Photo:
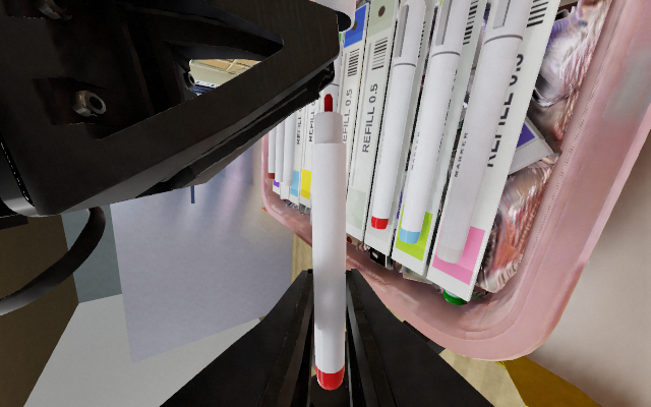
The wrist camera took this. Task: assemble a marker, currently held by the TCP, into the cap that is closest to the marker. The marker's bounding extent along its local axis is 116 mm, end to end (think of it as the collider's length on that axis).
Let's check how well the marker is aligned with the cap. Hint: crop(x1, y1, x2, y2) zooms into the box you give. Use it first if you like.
crop(220, 0, 480, 260)
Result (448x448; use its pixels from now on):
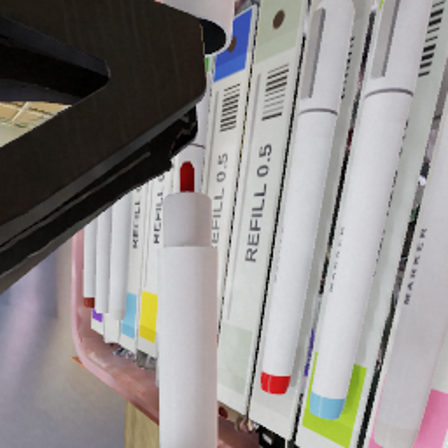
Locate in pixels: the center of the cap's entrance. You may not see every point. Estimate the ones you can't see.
[195, 37]
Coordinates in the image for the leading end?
[187, 161]
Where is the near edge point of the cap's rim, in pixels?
[196, 17]
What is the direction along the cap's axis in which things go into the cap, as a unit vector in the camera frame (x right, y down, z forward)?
[0.08, -0.98, -0.19]
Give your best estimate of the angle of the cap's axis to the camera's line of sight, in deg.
62°
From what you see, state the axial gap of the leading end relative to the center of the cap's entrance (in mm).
19.4 mm
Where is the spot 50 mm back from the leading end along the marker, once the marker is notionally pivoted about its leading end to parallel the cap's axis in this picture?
[169, 391]
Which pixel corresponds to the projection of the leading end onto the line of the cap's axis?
[186, 152]
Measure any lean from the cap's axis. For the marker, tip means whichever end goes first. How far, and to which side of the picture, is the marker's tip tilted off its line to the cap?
5° to the left
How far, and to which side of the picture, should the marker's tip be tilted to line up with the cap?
5° to the right
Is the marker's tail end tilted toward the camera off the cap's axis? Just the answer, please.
yes
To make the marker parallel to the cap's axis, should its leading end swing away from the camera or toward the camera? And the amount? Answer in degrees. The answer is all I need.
toward, 3°
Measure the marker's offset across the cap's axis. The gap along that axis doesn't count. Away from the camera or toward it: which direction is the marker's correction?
Toward the camera.
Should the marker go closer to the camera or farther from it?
Closer
